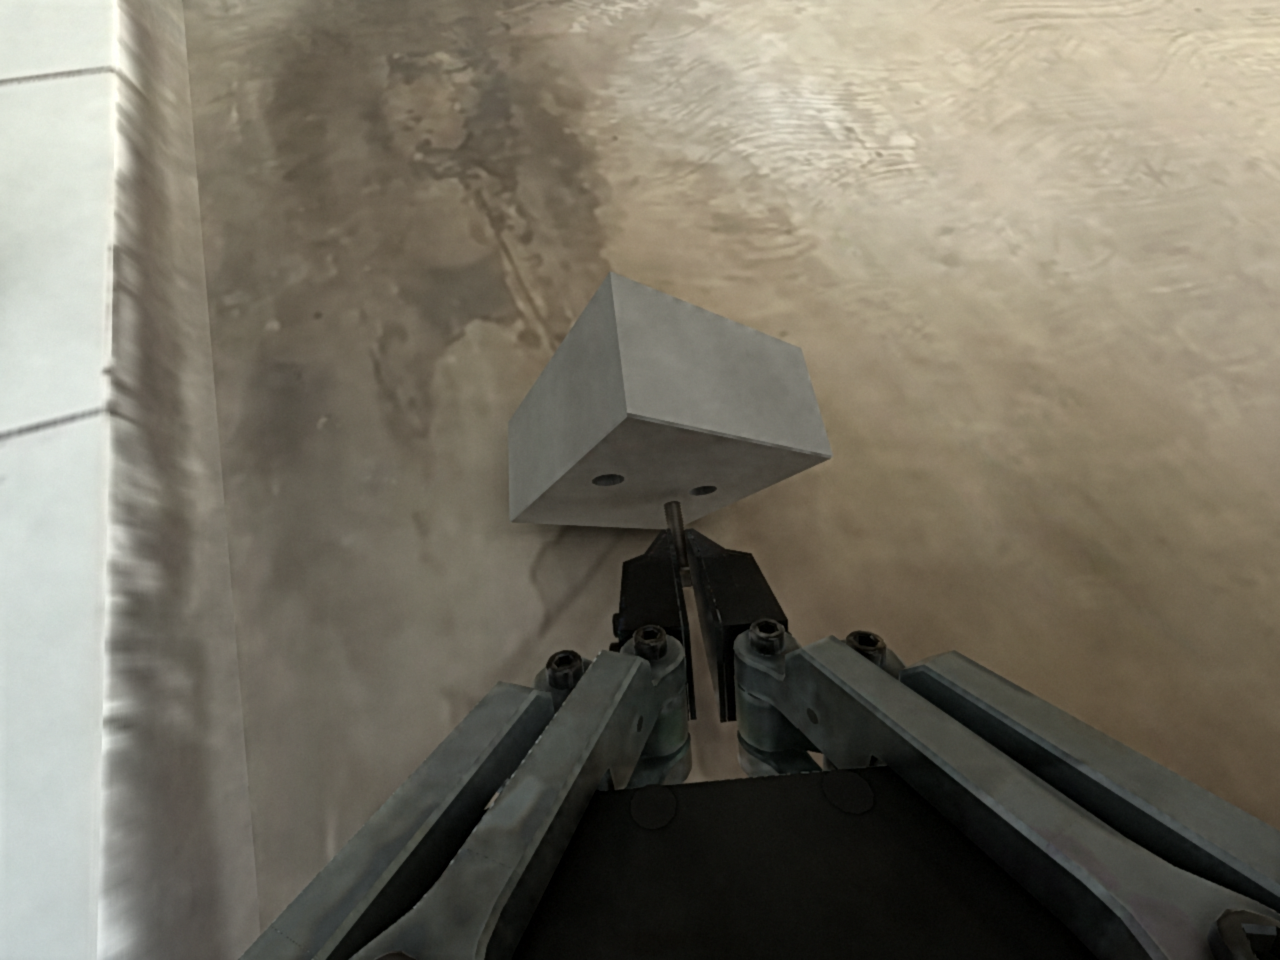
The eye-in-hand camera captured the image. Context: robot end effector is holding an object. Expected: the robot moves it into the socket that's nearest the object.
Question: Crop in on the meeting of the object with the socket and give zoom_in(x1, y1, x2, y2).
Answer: zoom_in(600, 460, 760, 620)
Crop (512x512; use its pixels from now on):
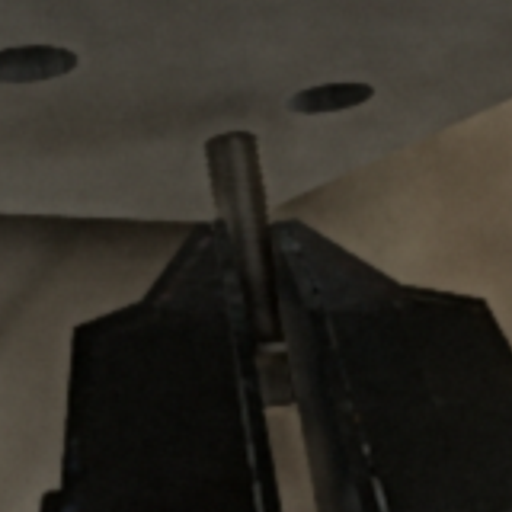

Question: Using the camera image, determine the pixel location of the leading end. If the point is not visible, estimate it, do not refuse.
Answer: (230, 138)

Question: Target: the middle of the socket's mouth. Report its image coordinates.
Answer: (328, 98)

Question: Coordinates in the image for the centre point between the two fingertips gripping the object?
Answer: (246, 240)

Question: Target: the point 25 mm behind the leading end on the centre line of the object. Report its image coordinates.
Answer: (269, 395)

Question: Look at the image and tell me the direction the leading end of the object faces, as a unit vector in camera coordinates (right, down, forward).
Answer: [-0.12, -0.93, 0.34]

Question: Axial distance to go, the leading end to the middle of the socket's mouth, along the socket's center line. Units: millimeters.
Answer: 3 mm

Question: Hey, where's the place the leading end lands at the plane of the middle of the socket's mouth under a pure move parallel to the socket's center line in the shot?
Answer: (226, 106)

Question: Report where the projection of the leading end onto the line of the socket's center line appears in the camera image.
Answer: (334, 129)
